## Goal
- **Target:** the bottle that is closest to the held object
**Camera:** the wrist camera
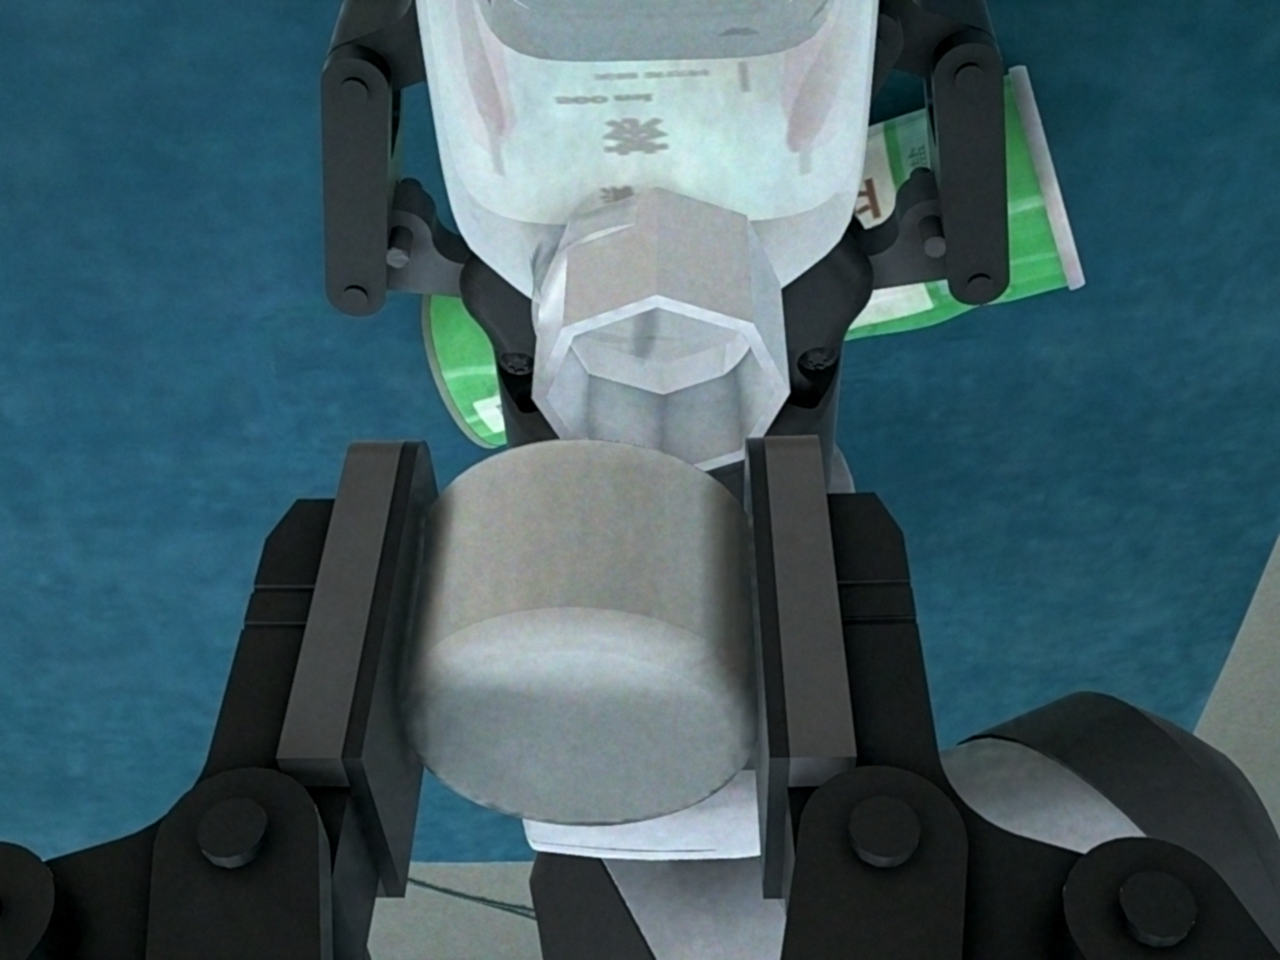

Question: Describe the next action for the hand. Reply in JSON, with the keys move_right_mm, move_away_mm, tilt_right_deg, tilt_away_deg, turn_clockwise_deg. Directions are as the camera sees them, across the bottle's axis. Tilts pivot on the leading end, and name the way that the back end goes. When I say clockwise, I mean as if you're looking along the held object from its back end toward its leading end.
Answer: {"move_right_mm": 6.6, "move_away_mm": -4.1, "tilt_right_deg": 0, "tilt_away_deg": 0, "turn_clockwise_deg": 0}
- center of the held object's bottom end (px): (590, 555)
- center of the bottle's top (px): (660, 395)
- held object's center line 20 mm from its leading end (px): (580, 729)
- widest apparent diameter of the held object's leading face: 336 px
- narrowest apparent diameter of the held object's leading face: 218 px
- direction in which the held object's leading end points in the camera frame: [0.02, -0.73, 0.69]
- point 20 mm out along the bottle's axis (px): (659, 543)
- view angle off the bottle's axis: 43.6 degrees
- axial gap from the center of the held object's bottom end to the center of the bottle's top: 18.2 mm
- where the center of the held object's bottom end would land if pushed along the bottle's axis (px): (596, 422)
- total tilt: 0.5 degrees
